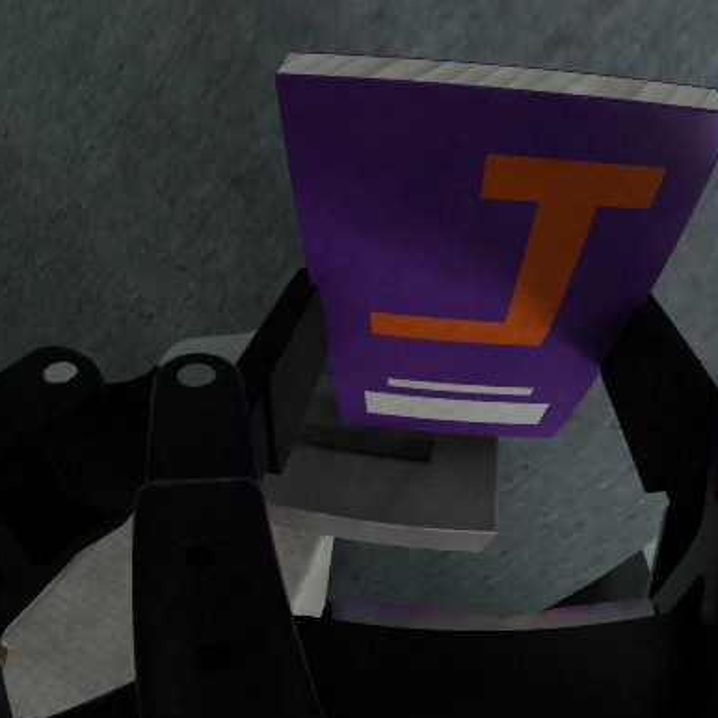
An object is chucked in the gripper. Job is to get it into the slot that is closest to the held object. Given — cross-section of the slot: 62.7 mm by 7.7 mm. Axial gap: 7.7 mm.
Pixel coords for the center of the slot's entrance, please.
[327, 437]
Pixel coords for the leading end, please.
[450, 423]
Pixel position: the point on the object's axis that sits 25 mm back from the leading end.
[458, 387]
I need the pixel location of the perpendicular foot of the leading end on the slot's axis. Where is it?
[326, 427]
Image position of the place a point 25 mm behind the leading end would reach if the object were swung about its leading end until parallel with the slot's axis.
[463, 381]
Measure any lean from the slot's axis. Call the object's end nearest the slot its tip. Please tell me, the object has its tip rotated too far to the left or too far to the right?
Too far to the right.
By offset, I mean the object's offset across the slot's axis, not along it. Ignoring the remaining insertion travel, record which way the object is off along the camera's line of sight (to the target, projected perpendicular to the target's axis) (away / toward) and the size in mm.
Away, 5.3 mm
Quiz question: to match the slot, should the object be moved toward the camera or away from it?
Toward it
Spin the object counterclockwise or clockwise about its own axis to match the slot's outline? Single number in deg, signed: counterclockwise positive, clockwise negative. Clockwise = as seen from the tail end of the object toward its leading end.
0.0
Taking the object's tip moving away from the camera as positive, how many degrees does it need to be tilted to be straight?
-4.0°
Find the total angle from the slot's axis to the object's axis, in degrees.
4.8
